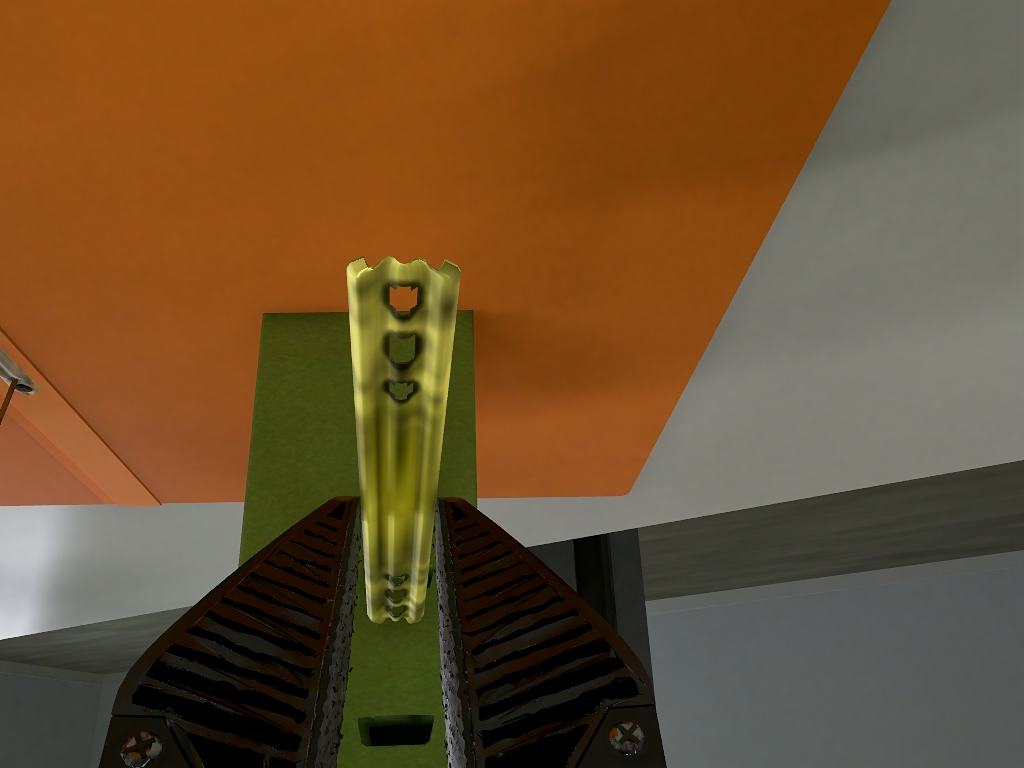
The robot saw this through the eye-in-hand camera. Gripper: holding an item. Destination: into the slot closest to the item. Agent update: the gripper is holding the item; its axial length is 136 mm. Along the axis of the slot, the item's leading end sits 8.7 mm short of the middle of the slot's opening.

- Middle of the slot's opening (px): (398, 577)
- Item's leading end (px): (395, 619)
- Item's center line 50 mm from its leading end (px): (397, 542)
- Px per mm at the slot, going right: 3.9
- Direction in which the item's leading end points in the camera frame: [-0.12, 0.53, 0.84]
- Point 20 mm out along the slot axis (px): (391, 557)
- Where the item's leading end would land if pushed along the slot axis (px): (398, 626)
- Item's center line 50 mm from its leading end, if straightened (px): (374, 568)
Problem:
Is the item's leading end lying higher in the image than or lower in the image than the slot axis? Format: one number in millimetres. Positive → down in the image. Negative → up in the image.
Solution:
12.5
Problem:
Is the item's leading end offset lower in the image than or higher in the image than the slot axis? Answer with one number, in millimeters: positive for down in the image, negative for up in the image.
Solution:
12.5
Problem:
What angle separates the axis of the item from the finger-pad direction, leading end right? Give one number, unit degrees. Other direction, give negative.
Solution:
0
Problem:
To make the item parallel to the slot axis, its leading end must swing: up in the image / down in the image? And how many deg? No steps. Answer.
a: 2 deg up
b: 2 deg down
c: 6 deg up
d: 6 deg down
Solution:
c
